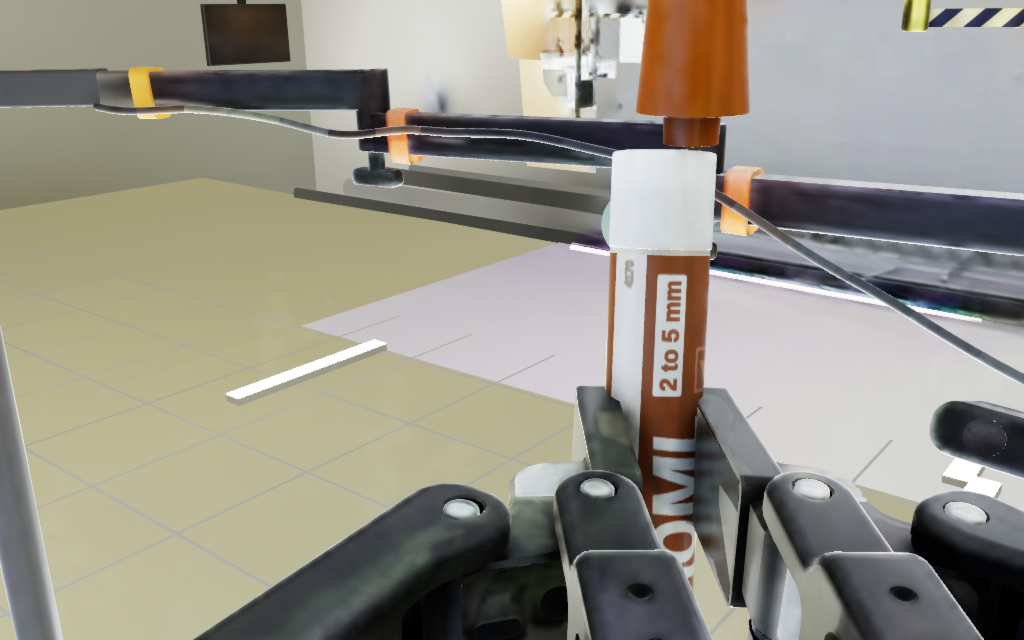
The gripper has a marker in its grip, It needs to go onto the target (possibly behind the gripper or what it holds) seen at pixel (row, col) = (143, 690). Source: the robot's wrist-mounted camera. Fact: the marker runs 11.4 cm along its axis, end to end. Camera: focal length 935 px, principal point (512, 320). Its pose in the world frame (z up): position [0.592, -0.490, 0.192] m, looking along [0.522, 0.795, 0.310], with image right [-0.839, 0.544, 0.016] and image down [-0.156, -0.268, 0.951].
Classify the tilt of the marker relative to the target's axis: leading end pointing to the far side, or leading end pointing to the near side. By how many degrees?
far side, 12°
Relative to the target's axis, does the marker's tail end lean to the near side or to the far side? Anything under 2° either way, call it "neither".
near side
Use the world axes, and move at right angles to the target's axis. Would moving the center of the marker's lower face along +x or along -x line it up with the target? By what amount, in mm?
-x, 5 mm
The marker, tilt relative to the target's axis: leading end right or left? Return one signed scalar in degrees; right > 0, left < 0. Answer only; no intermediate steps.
0
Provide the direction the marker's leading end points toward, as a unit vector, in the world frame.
[0.08, 0.20, -0.98]
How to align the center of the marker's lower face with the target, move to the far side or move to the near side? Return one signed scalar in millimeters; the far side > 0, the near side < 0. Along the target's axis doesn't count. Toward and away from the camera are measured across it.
-4
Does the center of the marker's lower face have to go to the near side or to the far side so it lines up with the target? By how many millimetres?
near side, 4 mm
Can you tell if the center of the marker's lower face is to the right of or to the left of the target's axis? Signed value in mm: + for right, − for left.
-4
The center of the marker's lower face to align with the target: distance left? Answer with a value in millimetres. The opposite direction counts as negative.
-4
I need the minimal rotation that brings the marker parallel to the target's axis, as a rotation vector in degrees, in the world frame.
[-11, 4, 0]
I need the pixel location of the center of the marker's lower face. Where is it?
(664, 152)
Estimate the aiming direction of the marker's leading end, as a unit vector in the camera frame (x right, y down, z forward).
[0.03, -0.99, -0.11]
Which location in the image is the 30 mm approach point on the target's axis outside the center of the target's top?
(683, 313)
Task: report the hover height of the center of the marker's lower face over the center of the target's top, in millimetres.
2 mm
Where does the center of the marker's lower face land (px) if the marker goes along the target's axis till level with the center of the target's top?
(664, 140)
